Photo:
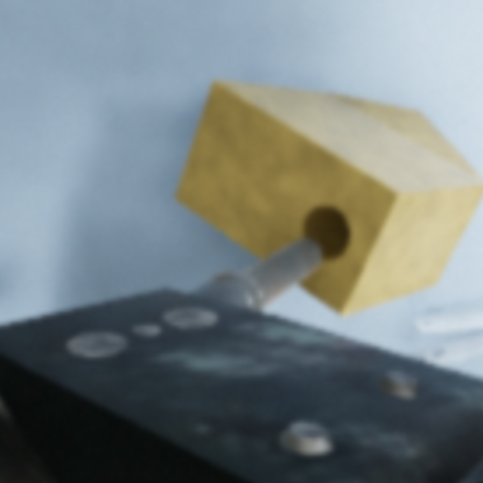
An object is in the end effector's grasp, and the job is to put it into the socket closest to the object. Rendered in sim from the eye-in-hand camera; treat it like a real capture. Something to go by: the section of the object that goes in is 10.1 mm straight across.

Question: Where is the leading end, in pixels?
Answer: [307, 253]
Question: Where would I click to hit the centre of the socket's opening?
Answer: [325, 233]
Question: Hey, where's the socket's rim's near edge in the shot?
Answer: [349, 228]
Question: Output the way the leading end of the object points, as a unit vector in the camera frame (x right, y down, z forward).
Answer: [0.34, -0.34, 0.88]
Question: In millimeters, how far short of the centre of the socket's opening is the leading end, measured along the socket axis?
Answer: 8.2 mm
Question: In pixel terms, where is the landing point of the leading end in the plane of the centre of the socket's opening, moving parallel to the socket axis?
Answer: [330, 249]
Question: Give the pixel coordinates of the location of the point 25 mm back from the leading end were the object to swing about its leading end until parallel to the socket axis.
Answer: [222, 270]
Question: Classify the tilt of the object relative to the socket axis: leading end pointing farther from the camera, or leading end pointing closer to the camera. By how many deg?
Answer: Farther, 10 degrees
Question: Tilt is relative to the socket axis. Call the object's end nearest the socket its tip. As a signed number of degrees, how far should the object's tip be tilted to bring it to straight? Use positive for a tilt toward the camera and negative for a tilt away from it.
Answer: +10°
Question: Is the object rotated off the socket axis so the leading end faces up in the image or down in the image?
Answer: Up
